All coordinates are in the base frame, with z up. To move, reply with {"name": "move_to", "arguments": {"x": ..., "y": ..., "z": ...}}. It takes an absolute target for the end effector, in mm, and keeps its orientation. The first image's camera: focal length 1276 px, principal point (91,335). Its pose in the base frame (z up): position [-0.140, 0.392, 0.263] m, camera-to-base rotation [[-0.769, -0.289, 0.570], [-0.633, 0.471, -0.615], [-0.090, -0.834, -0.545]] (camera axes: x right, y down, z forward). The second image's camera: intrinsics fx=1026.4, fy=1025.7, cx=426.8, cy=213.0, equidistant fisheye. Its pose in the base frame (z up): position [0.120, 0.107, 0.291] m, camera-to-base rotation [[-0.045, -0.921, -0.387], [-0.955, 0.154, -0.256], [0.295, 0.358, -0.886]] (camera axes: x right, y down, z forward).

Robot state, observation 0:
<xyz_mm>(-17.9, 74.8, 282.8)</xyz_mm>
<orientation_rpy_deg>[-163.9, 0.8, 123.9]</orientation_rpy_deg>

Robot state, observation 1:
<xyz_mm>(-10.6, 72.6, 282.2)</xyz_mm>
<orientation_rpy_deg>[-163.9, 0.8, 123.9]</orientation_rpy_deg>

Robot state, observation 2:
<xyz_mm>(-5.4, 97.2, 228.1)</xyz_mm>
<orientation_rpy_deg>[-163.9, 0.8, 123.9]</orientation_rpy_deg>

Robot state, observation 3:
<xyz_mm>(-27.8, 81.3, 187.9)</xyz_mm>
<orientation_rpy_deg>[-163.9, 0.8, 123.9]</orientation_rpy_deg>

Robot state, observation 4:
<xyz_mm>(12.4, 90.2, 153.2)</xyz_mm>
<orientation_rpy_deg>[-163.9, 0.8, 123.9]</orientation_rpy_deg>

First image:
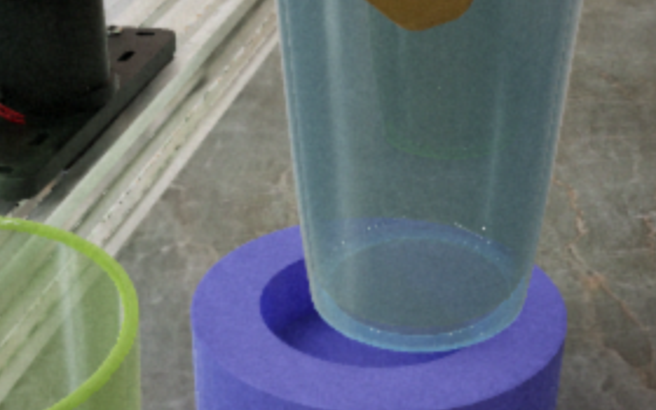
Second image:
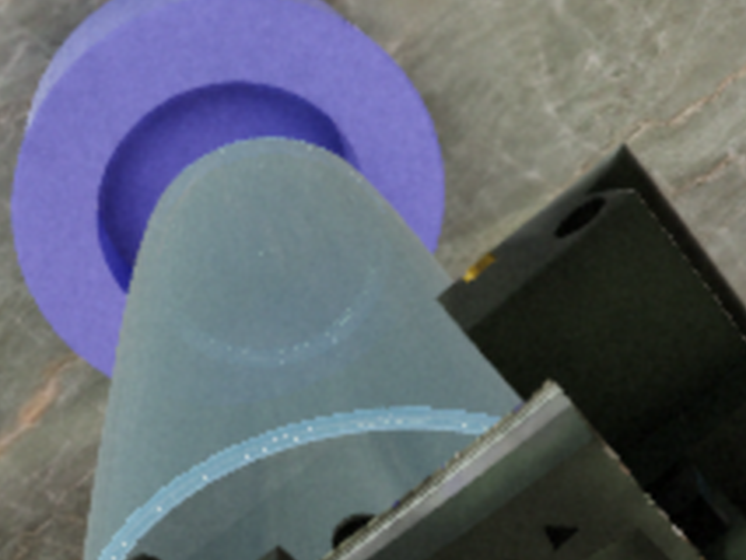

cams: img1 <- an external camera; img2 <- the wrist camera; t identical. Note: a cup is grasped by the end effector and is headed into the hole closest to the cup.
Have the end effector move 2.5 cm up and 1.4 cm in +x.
{"name": "move_to", "arguments": {"x": 26.4, "y": 90.2, "z": 178.2}}
